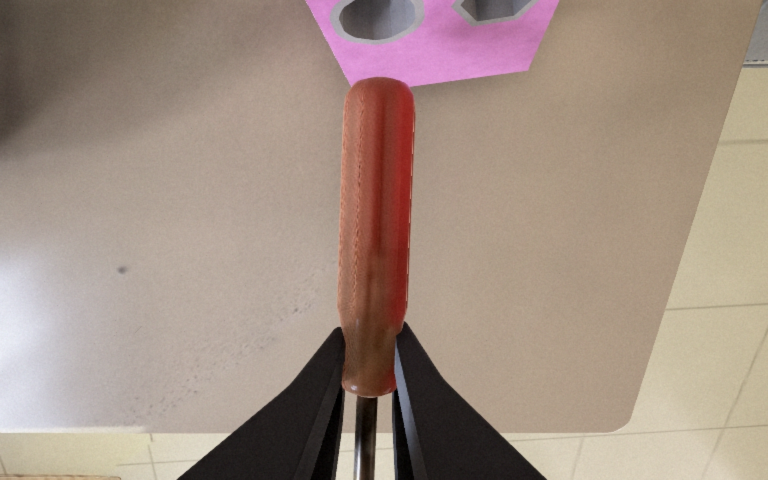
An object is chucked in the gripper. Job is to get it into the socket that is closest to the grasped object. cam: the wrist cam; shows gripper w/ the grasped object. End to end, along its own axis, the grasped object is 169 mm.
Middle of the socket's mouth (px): x=377, y=18
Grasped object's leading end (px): x=381, y=80
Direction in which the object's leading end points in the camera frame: [0.04, -1.00, -0.04]
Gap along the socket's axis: 16 mm
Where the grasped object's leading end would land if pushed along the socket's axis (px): x=376, y=18
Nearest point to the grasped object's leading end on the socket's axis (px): x=382, y=80
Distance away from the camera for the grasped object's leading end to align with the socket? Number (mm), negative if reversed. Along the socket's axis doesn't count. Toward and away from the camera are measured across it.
0
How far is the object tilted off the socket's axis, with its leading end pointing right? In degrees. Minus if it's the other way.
6.8
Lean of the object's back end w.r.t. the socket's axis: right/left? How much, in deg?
Left, 6.8°
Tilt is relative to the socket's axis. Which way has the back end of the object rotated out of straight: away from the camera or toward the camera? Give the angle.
Away from the camera, 5.5°
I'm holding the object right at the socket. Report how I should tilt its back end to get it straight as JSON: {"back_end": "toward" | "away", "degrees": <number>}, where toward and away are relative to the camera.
{"back_end": "toward", "degrees": 5.5}
